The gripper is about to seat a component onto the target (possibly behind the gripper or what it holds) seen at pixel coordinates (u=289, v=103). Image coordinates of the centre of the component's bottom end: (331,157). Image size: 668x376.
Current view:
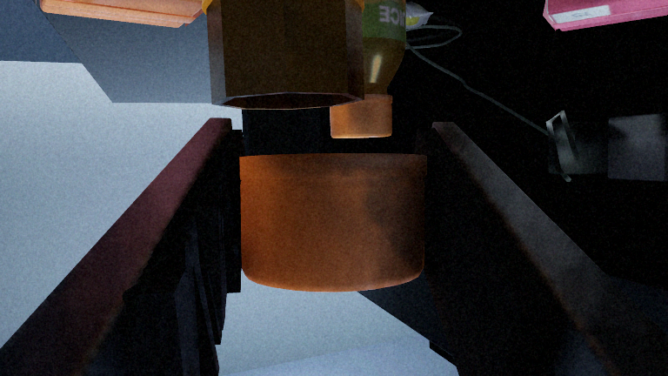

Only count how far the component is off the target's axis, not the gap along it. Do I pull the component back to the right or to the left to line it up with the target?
left
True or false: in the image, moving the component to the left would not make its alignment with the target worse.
True
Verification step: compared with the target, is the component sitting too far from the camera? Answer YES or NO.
NO
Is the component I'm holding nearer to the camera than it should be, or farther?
It's nearer than it should be.
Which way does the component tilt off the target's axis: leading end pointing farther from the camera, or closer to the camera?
Farther
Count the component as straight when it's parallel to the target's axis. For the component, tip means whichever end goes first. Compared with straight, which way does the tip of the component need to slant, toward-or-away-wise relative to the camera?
Toward the camera
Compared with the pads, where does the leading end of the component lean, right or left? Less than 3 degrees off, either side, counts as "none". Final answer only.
none
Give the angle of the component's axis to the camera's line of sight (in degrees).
88 degrees
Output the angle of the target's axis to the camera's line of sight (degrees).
84 degrees
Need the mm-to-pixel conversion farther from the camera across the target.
0.7
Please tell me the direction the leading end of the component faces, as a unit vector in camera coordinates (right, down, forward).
[-0.01, -1.00, -0.03]
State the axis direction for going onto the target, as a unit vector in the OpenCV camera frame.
[-0.03, -1.00, -0.08]
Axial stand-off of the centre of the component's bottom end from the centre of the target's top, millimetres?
9.4 mm
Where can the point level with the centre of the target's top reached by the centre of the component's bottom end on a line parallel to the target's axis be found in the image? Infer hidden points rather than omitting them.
(329,100)
